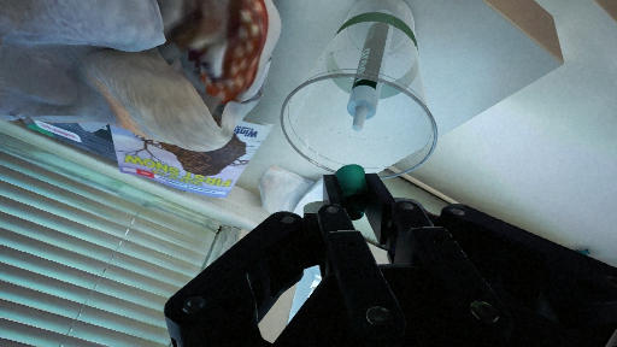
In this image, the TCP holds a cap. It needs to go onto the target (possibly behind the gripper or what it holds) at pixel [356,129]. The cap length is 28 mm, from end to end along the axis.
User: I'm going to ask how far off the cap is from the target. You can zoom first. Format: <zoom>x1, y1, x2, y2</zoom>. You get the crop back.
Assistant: <zoom>270, 100, 400, 230</zoom>
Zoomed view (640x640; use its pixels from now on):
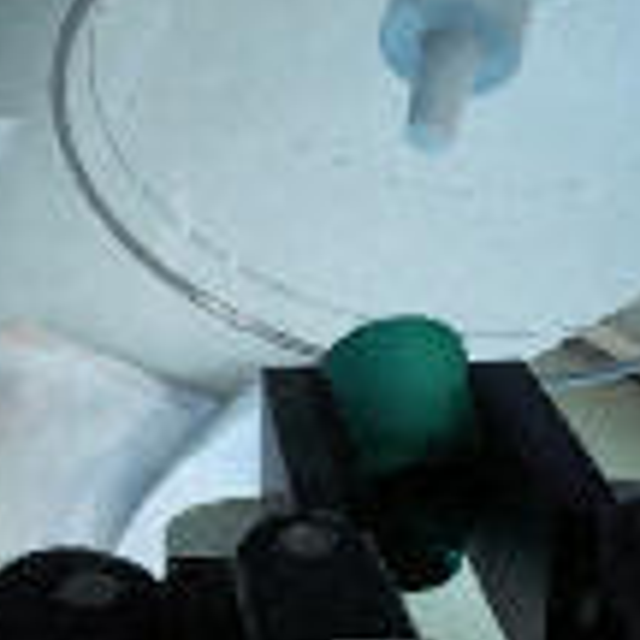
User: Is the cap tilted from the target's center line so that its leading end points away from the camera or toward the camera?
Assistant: Away
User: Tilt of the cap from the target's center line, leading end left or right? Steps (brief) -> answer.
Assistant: Leading end at (390, 361)
20 mm back along its center line: (408, 508)
If it were straight, that would be at (355, 515)
The difference has a component of 49.2 px right
At about 9.41 px/mm, that's 49.2 / 9.41 = 5.2 mm
Its back end leans asin(5.2 / 20) = 15° that way, so its leading end points left
Final answer: Left
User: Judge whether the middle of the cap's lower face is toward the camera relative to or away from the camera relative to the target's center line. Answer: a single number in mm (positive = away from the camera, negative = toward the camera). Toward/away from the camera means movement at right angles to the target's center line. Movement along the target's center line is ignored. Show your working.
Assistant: Leading end at (390, 361), target at (426, 146)
Gap along the axis ≈ 25.0 mm
Pushed straight on, it lands at (427, 193)
Its miss has a component of 45.9 px away from the camera
Scale that way ≈ 5.3 px/mm
Offset = 45.9 / 5.3 = 8.7 mm
Final answer: +8.7
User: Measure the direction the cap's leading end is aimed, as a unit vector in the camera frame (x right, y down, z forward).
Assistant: [-0.01, -0.78, 0.62]
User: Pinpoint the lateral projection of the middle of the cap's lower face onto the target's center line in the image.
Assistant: (387, 318)
